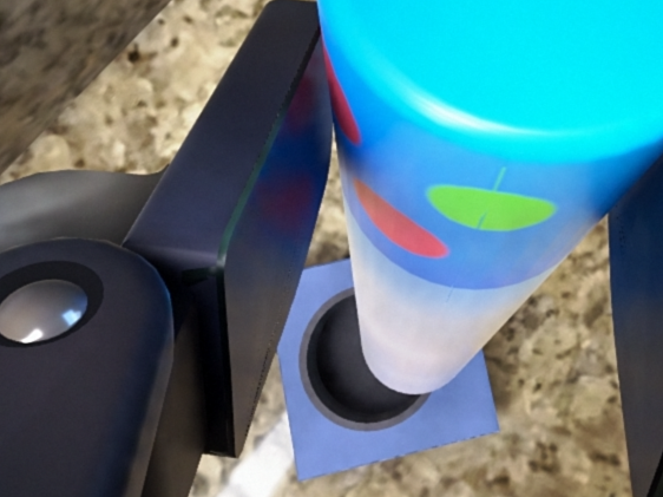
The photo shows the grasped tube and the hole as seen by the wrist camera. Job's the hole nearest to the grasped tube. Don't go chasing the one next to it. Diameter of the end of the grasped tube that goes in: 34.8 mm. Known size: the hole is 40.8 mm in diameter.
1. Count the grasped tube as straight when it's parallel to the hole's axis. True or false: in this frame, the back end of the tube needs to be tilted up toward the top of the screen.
False
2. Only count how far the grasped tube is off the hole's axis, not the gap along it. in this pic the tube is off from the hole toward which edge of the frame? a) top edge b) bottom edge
a
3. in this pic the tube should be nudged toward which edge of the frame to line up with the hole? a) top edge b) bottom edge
b
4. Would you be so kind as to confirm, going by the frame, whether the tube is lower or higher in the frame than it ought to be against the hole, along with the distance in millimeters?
Higher, 6.0 mm
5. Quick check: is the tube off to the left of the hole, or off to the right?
It's off to the right.
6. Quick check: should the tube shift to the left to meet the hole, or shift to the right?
It should shift to the left.
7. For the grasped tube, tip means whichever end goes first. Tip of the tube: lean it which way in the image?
Right
